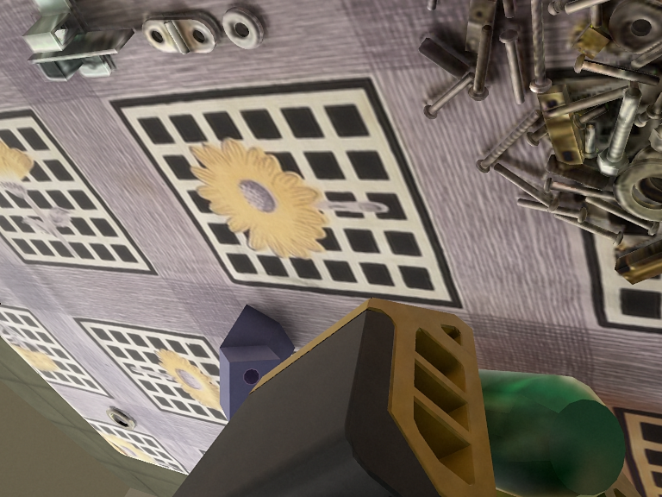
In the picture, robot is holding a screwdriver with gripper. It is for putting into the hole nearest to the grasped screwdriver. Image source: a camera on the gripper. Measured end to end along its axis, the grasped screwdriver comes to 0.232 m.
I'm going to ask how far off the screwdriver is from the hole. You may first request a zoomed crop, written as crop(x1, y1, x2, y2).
crop(200, 310, 300, 410)
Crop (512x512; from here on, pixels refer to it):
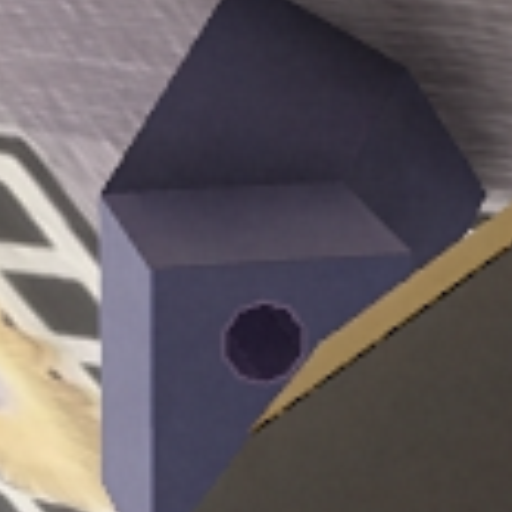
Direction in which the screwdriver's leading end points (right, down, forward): [-0.33, 0.13, 0.94]
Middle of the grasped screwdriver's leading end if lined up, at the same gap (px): (297, 387)
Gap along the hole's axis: 16.7 mm
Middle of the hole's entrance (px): (264, 342)
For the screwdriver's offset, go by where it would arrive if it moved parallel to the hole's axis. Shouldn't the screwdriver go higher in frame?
No
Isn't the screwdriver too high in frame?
Yes
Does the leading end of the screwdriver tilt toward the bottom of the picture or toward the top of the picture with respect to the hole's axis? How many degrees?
Unclear from this view: somewhere between 8.0° up and 42.0° down. A closer look or another angle would help.
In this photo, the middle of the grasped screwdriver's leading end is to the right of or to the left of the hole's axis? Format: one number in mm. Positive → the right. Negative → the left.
2.7
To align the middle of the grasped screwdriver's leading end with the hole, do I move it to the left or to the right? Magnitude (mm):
Left, 2.7 mm
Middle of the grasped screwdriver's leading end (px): (326, 353)
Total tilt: 11.8°
